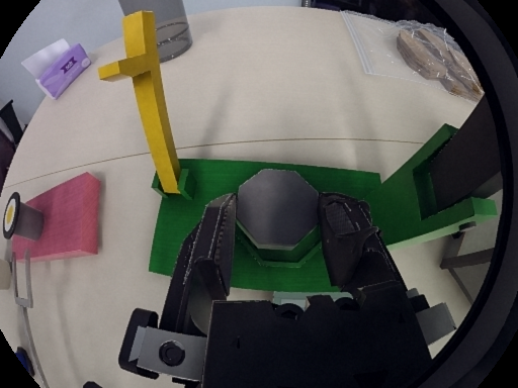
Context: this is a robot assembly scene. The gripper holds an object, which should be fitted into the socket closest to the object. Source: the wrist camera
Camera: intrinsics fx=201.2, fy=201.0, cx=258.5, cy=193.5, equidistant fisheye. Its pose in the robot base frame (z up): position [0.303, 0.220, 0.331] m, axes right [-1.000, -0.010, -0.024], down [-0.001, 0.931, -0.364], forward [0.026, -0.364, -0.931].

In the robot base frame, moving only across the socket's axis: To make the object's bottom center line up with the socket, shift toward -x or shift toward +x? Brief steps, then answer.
Move to the right ≈ 5.1 mm, along [-0.96, 0.29, 0.00]
Move further from the camera ≈ -3.0 mm, along [-0.29, -0.96, 0.00]
x: 5.1 × -0.96 + -3.0 × -0.29 = -4.0 mm
Answer: -x
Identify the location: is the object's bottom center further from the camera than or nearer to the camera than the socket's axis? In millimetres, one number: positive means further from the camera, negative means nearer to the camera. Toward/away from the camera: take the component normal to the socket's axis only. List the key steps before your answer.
Bottom at (276, 212), socket at (283, 221)
Gap along the axis ≈ 4.7 mm
Pushed straight in, it lands at (276, 214)
Its miss has a component of 4.8 px further from the camera
Scale that way ≈ 1.61 px/mm
Offset = 4.8 / 1.61 = 3.0 mm
Answer: 3.0
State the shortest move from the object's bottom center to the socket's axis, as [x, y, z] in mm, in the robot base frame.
[-4.0, 4.3, 0.0]
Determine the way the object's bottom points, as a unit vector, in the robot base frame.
[0.03, 0.09, -1.00]
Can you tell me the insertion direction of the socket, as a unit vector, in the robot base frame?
[0.00, 0.00, -1.00]
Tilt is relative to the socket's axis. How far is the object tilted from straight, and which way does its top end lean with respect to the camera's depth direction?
5 degrees, top end away from the camera
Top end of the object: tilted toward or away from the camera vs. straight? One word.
away
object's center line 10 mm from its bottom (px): (278, 205)
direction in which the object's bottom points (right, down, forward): [-0.01, 0.45, 0.90]
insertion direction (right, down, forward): [0.02, 0.36, 0.93]
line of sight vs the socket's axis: 15°
